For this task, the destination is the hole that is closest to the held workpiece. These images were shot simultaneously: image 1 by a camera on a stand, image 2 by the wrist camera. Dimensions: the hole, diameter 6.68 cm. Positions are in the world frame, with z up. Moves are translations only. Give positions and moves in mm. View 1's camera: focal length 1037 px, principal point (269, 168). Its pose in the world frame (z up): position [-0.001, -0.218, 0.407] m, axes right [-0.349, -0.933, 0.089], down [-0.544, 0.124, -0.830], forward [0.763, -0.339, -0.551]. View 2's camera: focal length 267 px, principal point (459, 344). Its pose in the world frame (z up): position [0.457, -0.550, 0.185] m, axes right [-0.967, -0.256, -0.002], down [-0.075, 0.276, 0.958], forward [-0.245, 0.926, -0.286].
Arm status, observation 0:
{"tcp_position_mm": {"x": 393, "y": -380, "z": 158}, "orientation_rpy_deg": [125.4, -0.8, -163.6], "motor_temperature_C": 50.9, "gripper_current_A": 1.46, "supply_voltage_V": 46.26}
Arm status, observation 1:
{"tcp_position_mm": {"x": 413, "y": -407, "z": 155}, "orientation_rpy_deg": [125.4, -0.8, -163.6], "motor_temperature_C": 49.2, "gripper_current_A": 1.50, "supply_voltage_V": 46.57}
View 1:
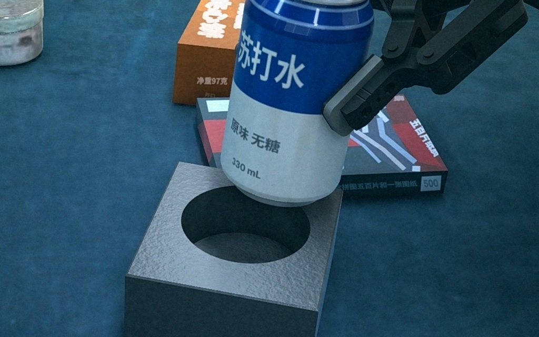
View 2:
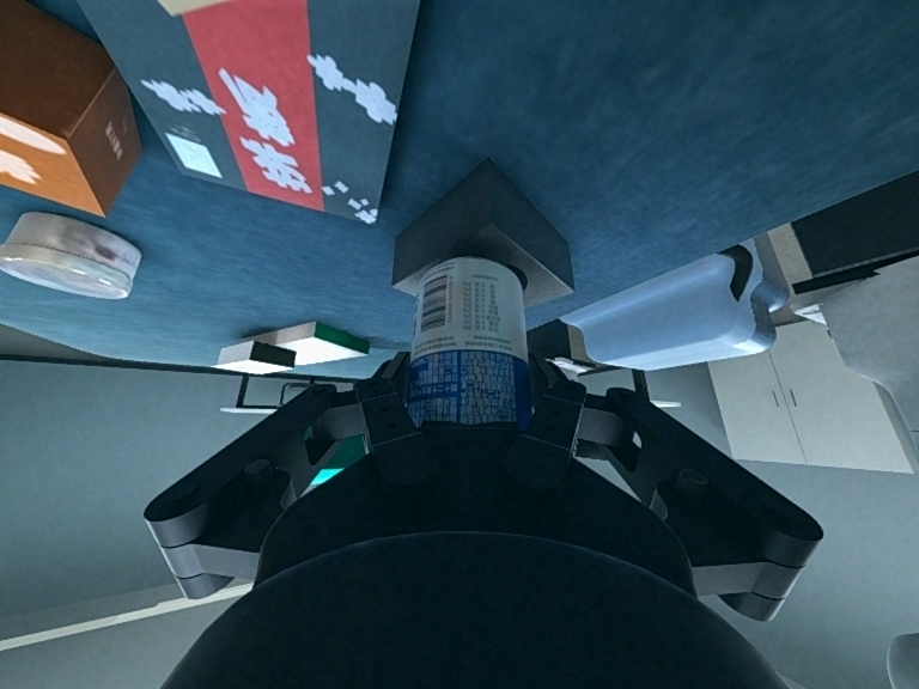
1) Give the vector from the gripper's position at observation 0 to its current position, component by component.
{"x": 20, "y": -27, "z": -3}
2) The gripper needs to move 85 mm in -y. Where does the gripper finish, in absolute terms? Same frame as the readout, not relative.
{"x": 413, "y": -492, "z": 155}
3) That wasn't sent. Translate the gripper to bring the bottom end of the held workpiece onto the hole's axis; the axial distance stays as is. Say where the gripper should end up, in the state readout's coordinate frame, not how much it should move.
{"x": 397, "y": -385, "z": 155}
